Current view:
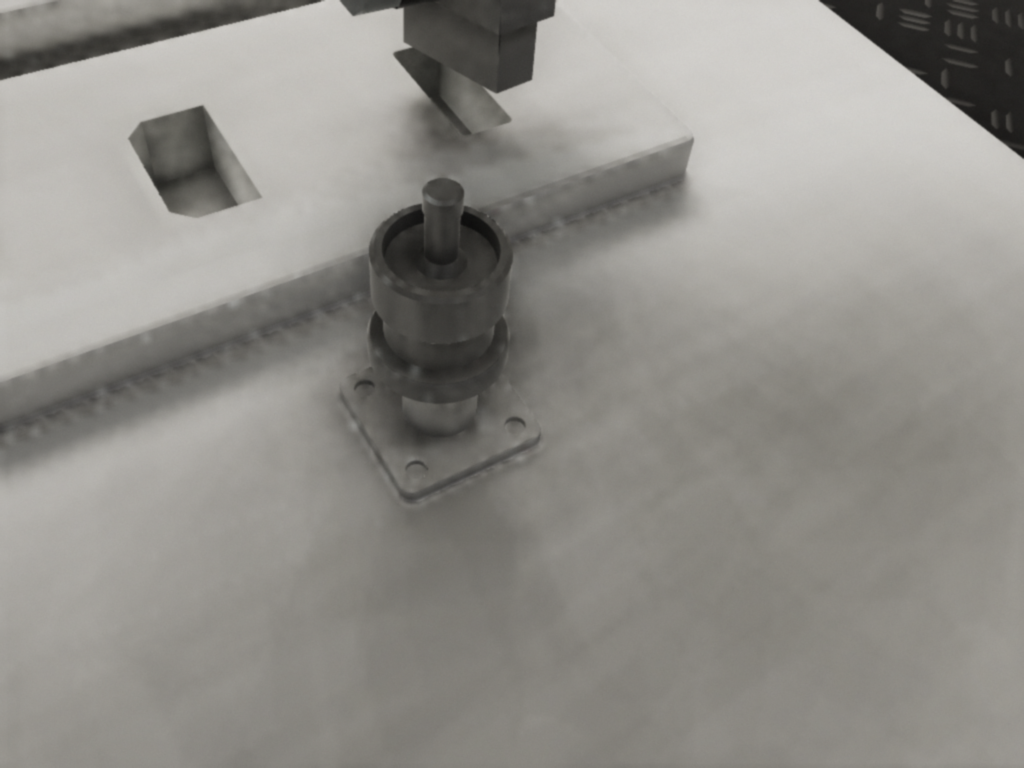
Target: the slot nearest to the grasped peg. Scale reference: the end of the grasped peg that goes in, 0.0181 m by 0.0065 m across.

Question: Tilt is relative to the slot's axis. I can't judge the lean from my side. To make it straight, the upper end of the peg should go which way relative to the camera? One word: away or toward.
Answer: toward
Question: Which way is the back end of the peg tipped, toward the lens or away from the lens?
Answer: Away from the lens
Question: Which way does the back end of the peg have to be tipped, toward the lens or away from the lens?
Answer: Toward the lens
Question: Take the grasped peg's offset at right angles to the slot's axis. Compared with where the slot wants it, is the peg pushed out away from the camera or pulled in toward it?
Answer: Pulled in
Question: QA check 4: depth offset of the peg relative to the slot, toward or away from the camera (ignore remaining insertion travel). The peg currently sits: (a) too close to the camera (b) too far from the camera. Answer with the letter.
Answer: a
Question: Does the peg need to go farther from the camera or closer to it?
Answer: Farther from the camera, by 4.0 mm.
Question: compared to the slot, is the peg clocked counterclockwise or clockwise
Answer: counterclockwise
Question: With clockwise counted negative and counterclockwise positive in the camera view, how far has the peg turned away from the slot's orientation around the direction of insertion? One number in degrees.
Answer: +13°
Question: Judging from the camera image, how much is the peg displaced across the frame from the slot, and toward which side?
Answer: 1.9 mm toward the right
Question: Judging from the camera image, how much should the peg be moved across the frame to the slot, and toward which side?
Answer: 1.9 mm toward the left
